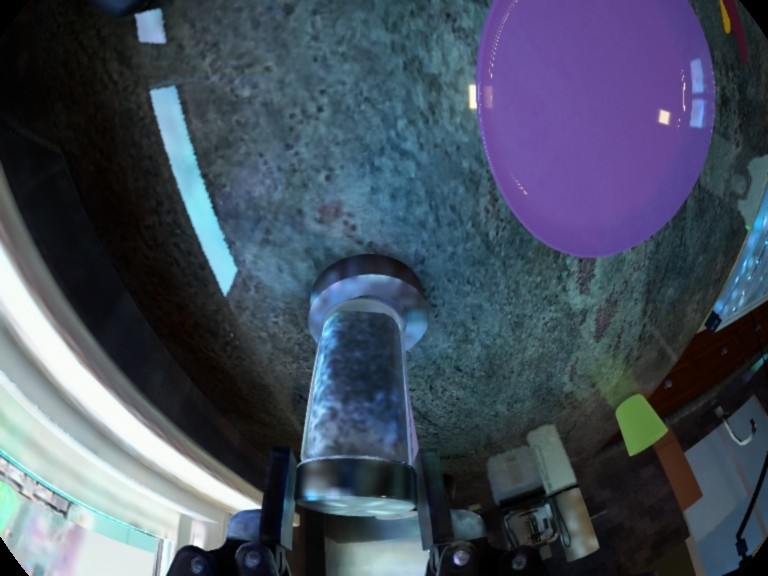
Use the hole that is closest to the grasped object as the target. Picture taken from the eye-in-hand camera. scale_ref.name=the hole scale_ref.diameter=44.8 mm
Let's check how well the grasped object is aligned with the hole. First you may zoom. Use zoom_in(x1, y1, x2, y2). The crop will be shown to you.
zoom_in(170, 166, 580, 576)
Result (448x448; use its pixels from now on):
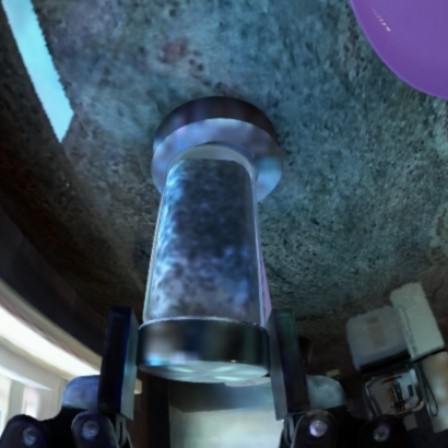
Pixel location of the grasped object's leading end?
[210, 174]
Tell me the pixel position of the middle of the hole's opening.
[217, 173]
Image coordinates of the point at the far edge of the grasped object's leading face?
[212, 201]
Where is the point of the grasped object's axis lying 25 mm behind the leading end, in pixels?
[208, 216]
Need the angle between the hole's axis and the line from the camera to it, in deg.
45°
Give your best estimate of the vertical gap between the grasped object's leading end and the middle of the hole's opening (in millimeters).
13 mm
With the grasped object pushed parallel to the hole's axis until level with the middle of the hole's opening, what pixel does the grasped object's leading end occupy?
[208, 156]
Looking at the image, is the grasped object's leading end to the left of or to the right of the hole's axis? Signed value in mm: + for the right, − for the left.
-4
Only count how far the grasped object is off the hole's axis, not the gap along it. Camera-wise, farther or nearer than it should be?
Nearer
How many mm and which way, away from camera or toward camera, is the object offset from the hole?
13 mm toward the camera.
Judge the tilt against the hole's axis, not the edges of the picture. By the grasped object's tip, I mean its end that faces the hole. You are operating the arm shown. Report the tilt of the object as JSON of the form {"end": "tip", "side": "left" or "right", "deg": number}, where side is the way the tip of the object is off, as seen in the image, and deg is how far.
{"end": "tip", "side": "right", "deg": 5}
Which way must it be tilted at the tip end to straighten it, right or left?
left
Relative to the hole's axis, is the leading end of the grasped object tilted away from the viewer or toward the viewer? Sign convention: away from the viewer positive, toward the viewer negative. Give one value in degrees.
-1
